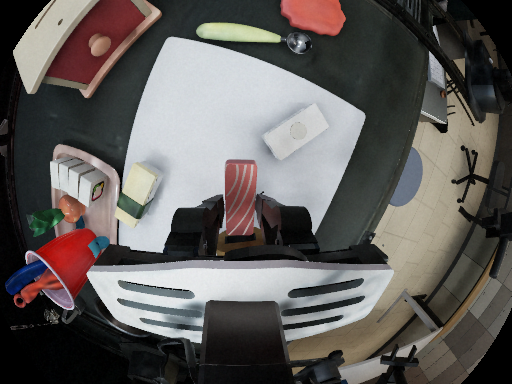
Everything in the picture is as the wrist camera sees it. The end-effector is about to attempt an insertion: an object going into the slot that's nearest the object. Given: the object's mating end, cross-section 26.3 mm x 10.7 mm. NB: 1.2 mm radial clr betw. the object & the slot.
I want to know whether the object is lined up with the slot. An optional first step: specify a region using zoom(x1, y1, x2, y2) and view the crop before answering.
zoom(190, 140, 320, 270)
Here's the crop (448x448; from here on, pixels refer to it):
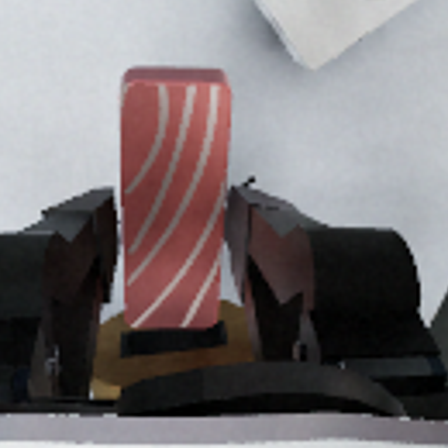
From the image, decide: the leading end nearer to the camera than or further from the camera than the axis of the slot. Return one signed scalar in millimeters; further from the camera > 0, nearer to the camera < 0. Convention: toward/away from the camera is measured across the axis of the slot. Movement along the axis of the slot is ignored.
-1
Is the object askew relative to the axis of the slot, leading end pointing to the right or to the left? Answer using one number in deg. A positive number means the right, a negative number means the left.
-7
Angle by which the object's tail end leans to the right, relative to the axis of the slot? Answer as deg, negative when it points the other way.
7
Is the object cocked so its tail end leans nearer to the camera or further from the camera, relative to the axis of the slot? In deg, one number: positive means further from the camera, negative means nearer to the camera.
-12
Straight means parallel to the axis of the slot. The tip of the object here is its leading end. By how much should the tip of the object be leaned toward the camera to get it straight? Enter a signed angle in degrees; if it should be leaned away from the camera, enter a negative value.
12°
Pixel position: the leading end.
[171, 317]
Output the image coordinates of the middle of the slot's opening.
[173, 339]
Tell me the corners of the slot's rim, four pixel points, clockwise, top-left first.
[126, 333], [219, 322], [222, 344], [124, 356]
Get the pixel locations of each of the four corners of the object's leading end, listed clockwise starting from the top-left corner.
[129, 305], [212, 305], [214, 329], [128, 329]
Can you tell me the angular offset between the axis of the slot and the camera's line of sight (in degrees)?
58 degrees
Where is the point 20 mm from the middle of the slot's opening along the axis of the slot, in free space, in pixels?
[164, 280]
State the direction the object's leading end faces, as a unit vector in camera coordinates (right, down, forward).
[-0.06, 0.87, 0.49]
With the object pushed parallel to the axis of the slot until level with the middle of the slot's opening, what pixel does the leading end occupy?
[174, 339]
